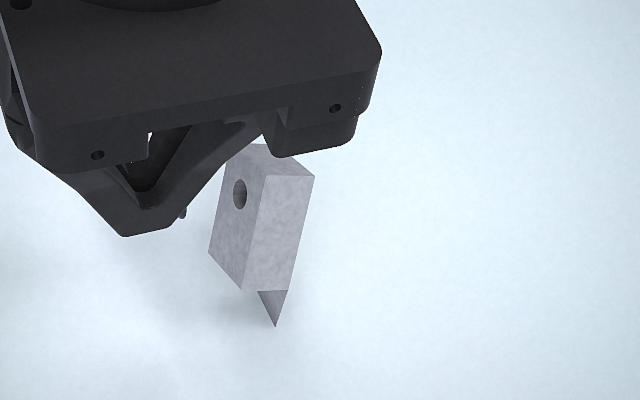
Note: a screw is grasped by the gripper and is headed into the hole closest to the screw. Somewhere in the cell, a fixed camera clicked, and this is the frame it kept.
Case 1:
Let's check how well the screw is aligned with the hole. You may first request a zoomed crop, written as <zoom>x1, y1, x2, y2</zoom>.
<zoom>160, 150, 270, 260</zoom>
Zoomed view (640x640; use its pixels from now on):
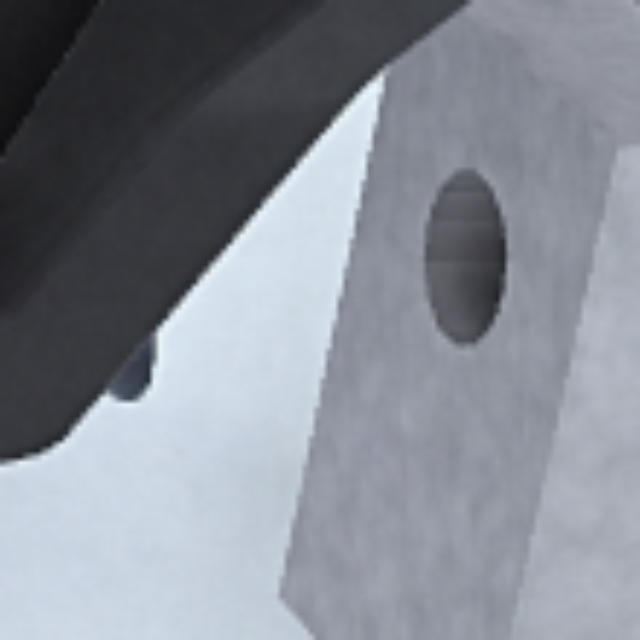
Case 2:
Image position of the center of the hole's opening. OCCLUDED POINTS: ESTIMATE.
(465, 258)
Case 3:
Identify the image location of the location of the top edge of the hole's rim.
(465, 168)
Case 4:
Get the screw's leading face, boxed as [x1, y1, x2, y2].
[100, 252, 155, 400]
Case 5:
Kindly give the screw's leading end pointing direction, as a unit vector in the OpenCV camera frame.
[0.88, -0.08, 0.47]
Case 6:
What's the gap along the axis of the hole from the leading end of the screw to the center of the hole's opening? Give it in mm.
16.7 mm
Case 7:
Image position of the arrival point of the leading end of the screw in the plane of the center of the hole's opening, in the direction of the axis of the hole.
(440, 326)
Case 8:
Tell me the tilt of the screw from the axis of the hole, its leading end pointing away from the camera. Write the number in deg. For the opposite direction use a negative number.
-3.4
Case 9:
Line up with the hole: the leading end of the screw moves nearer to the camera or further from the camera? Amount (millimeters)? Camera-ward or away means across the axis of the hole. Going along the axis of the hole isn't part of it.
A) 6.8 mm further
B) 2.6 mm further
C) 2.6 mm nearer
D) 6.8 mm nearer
C
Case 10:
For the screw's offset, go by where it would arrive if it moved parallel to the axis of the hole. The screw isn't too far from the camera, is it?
Yes, it is.
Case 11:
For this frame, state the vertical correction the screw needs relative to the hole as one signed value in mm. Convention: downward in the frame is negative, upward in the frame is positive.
+3.4 mm
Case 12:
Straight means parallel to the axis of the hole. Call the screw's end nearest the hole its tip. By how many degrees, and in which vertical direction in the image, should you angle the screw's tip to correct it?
5.1° down
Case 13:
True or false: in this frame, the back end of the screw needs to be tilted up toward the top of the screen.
True
